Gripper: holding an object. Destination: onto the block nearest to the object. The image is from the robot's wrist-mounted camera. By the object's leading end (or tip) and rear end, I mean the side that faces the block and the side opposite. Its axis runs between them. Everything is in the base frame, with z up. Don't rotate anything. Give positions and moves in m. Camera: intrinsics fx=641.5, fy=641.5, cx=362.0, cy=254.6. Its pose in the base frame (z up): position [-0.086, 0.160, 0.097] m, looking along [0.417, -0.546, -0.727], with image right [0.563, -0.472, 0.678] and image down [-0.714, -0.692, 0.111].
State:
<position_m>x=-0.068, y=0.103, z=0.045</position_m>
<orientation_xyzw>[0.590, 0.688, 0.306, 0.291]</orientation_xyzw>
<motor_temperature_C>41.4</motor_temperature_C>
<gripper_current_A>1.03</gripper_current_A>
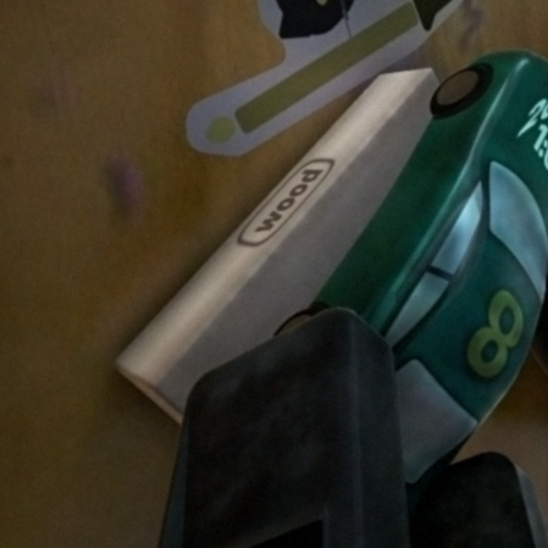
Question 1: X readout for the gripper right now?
-0.068
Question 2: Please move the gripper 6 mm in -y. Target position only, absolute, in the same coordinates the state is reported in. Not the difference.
x=-0.068, y=0.097, z=0.045
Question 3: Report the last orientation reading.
[0.590, 0.688, 0.306, 0.291]
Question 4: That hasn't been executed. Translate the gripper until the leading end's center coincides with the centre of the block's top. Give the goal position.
x=-0.064, y=0.099, z=0.026
